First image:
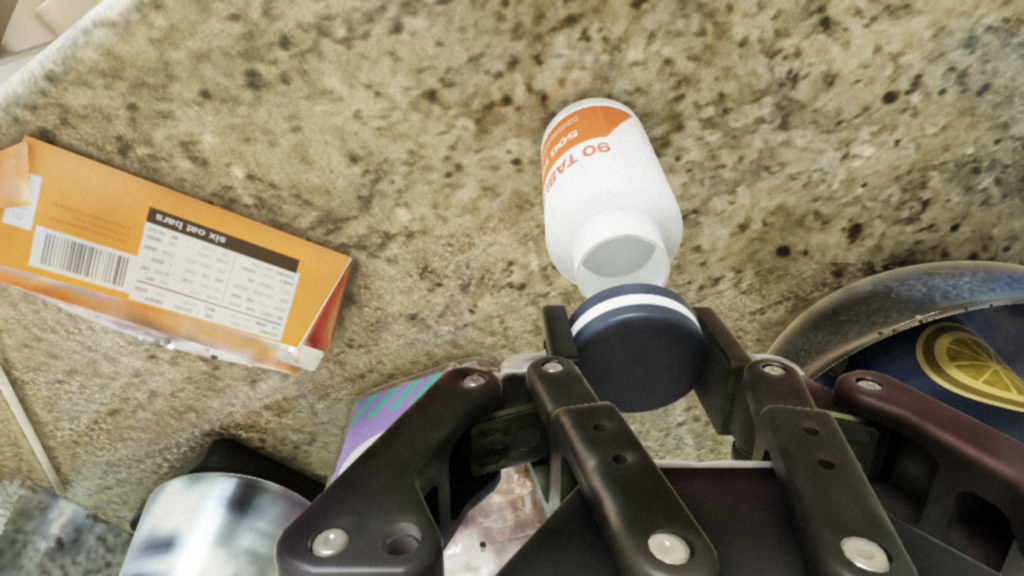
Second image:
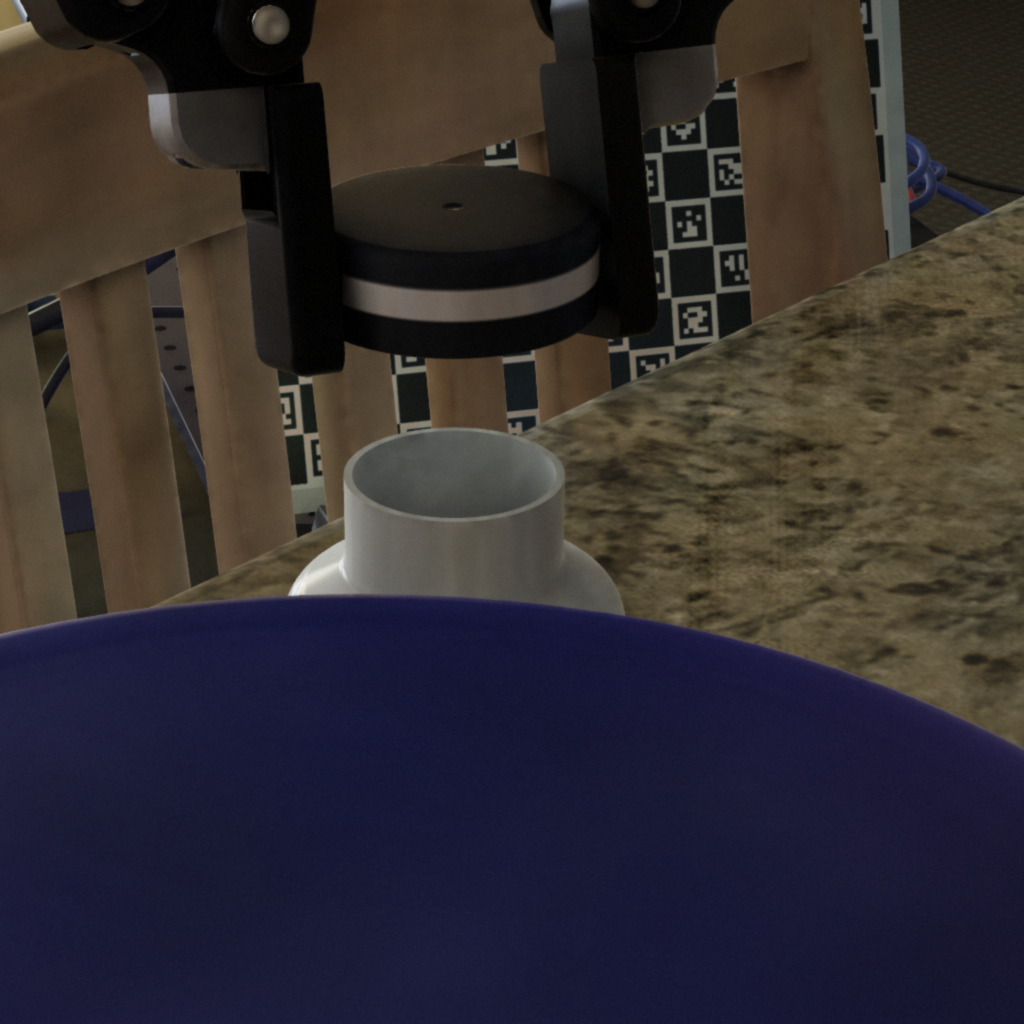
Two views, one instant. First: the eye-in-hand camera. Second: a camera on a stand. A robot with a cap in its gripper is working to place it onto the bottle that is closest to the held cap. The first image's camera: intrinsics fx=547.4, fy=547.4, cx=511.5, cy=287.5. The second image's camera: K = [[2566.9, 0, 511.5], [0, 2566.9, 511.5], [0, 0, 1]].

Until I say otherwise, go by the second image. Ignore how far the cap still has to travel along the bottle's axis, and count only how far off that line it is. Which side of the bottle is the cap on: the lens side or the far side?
the lens side

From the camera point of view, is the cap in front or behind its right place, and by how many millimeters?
In front, 3.5 mm
